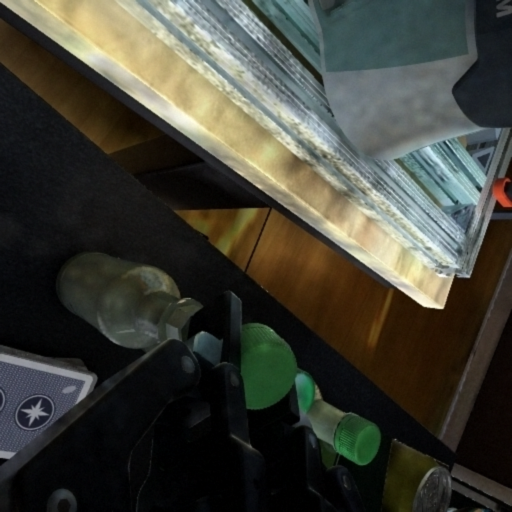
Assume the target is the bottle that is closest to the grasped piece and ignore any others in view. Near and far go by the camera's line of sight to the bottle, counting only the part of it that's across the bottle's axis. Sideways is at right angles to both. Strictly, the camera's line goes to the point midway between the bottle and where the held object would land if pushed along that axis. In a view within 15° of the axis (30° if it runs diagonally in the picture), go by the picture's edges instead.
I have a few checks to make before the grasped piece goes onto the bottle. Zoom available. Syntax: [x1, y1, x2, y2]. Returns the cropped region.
[160, 250, 330, 420]
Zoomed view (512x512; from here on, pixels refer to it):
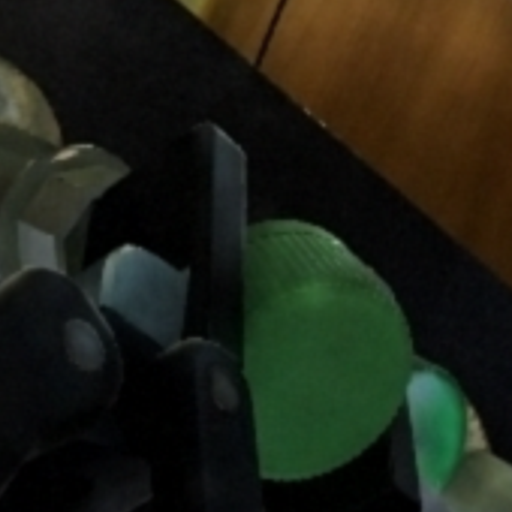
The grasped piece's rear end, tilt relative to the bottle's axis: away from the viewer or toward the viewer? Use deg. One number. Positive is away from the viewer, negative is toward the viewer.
-8
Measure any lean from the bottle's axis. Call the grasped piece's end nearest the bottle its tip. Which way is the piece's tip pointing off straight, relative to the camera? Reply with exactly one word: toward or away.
away
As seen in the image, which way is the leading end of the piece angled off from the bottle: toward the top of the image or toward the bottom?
top
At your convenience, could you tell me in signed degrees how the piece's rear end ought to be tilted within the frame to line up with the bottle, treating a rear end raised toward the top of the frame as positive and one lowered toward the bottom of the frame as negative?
+16°
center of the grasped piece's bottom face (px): [265, 317]
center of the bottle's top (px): [117, 250]
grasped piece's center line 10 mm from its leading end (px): [295, 358]
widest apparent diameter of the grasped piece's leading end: 215 px
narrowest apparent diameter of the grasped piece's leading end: 174 px
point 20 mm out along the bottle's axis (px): [191, 284]
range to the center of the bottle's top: 19.5 cm
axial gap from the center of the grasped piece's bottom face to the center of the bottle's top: 36.8 mm
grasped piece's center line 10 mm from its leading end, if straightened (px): [315, 340]
